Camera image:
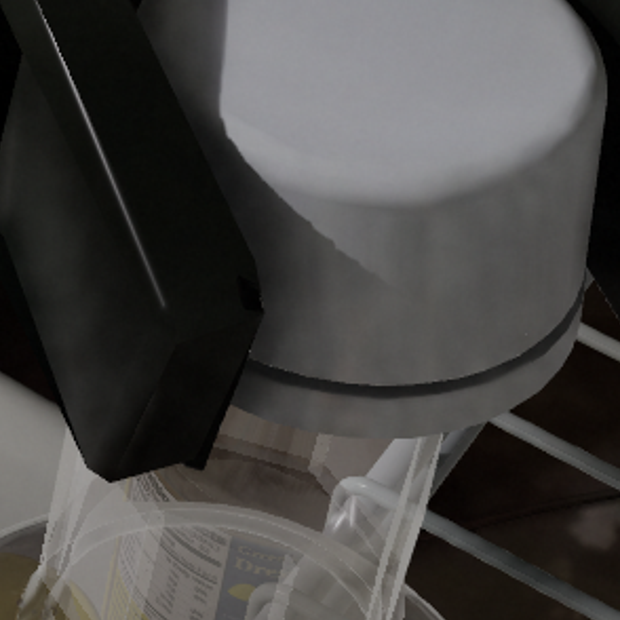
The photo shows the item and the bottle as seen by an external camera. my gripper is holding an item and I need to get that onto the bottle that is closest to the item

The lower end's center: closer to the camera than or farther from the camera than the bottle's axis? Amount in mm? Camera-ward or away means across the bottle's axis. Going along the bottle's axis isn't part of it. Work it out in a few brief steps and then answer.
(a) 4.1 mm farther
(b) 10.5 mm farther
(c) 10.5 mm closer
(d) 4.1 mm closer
Lower end at (346,281), bottle at (262,409)
Gap along the axis ≈ 9.9 mm
Pushed straight on, it lands at (320,379)
Its miss has a component of 43.4 px farther from the camera
Scale that way ≈ 10.68 px/mm
Offset = 43.4 / 10.68 = 4.1 mm
Answer: a

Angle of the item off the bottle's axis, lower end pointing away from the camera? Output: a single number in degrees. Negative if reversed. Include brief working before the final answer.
If it were straight, the item would be seen about 45° from end-on
It's seen about 51° from end-on
Its upper end leans 51 - 45 = 6° farther from the camera, so its lower end points closer to the camera
Answer: -6

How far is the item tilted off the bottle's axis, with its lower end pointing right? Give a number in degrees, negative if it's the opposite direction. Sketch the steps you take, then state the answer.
Lower end at (346,281)
20 mm back along its center line: (378,38)
If it were straight, that would be at (403,61)
The difference has a component of 29.6 px left
At about 15.87 px/mm, that's 29.6 / 15.87 = 1.9 mm
Its upper end leans asin(1.9 / 20) = 5° that way, so its lower end points right
Answer: 5

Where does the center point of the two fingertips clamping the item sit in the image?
(471,332)

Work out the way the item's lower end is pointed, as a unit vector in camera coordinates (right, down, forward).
[-0.10, 0.80, 0.59]

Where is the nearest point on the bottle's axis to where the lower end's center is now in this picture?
(286,310)
